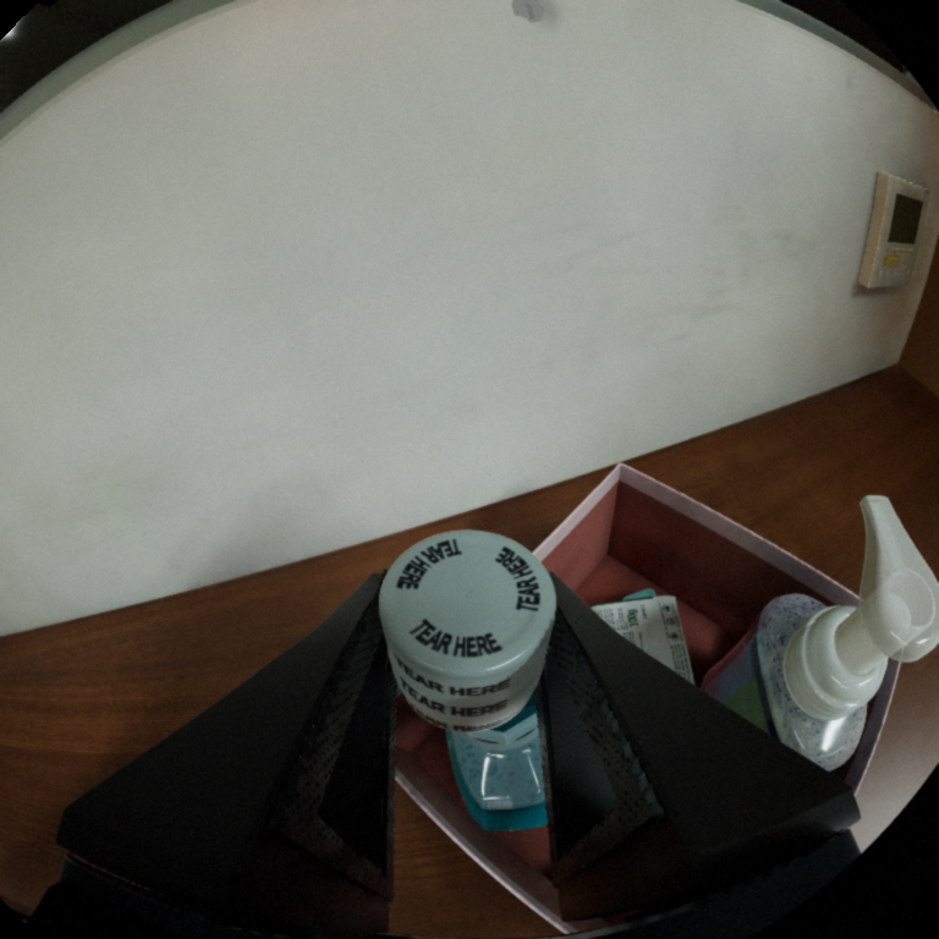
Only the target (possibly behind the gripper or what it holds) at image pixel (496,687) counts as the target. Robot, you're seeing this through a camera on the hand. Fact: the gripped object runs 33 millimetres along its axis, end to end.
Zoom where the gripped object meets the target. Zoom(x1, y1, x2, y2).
zoom(370, 530, 640, 800)
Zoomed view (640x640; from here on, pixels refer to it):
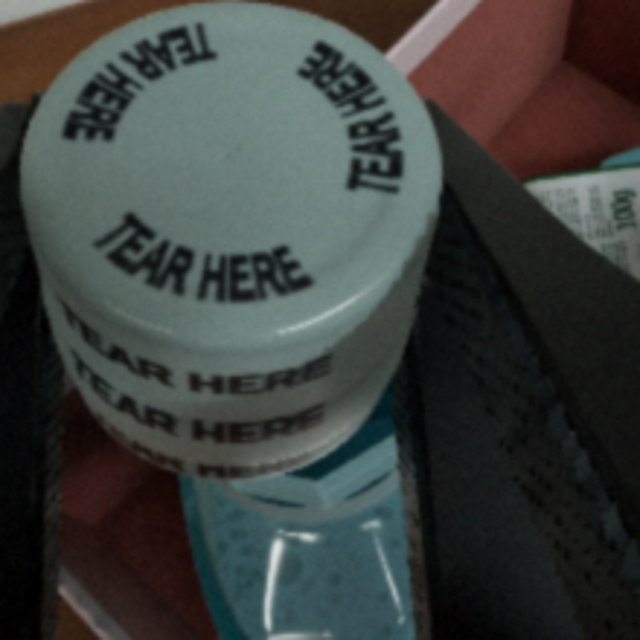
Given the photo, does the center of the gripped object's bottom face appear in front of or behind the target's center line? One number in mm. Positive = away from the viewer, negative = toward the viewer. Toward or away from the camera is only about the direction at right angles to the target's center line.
4
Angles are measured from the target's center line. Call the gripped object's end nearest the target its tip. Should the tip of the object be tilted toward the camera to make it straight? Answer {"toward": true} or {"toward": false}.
{"toward": false}
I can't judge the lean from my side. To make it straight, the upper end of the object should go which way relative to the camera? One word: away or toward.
toward
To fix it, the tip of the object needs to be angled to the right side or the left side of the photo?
It needs to be angled to the right side.
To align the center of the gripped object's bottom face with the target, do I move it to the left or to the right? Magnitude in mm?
Right, 5 mm
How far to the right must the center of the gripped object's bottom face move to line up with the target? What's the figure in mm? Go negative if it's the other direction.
5
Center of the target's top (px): [299, 375]
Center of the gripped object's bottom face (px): [231, 331]
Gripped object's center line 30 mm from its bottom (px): [231, 168]
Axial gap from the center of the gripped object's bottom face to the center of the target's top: 10 mm
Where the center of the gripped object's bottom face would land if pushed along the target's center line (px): [246, 361]
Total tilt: 10 deg
